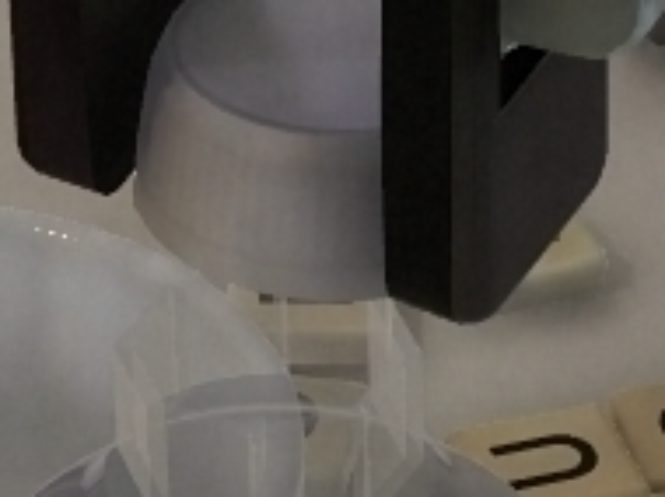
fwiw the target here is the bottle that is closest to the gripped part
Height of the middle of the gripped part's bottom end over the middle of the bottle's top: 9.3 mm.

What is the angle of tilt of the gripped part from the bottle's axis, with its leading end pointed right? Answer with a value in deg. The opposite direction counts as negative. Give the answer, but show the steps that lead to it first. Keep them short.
Leading end at (325, 195)
10 mm back along its center line: (331, 81)
If it were straight, that would be at (322, 81)
The difference has a component of 8.8 px right
At about 13.7 px/mm, that's 8.8 / 13.7 = 0.6 mm
Its rear end leans asin(0.6 / 10) = 3° that way, so its leading end points left
=> -3
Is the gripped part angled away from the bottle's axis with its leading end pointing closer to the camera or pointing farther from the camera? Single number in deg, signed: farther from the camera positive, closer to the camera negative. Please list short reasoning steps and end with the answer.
If it were straight, the gripped part would be seen about 56° from end-on
It's seen about 57° from end-on
Its rear end leans 57 - 56 = 1° farther from the camera, so its leading end points closer to the camera
=> -1
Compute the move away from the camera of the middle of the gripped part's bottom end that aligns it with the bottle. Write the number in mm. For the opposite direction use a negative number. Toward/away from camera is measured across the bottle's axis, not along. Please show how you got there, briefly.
Leading end at (325, 195), bottle at (266, 347)
Gap along the axis ≈ 9.3 mm
Pushed straight on, it lands at (327, 300)
Its miss has a component of 45.7 px farther from the camera
Scale that way ≈ 7.7 px/mm
Offset = 45.7 / 7.7 = 5.9 mm
=> -5.9
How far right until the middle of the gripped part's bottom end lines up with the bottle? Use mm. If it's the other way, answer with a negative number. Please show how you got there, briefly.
Leading end at (325, 195), bottle at (266, 347)
Gap along the axis ≈ 9.3 mm
Pushed straight on, it lands at (327, 300)
Its miss has a component of 62.8 px right
Scale that way ≈ 13.52 px/mm
Offset = 62.8 / 13.52 = 4.6 mm
=> -4.6
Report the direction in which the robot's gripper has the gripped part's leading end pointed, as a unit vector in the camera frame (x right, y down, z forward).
[-0.05, 0.85, 0.52]
